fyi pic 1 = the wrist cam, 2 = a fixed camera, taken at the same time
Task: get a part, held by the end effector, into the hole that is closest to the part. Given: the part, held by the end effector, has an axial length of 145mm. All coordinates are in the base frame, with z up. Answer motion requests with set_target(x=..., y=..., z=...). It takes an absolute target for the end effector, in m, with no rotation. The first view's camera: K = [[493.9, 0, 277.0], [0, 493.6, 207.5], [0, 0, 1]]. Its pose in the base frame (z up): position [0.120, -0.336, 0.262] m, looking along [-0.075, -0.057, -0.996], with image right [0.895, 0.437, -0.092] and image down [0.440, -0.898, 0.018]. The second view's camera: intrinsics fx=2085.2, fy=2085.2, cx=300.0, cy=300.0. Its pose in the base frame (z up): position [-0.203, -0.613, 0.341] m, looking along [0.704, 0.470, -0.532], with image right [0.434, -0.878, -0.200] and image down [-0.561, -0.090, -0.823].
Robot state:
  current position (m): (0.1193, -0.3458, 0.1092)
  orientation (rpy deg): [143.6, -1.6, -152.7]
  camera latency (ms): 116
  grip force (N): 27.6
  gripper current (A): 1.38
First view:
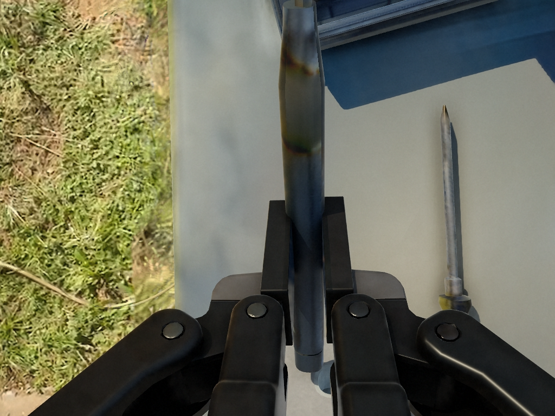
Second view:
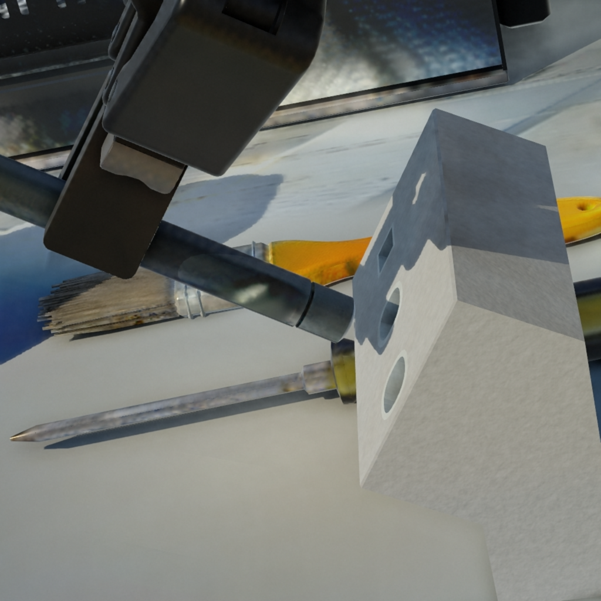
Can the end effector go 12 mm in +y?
set_target(x=0.1193, y=-0.3338, z=0.1092)
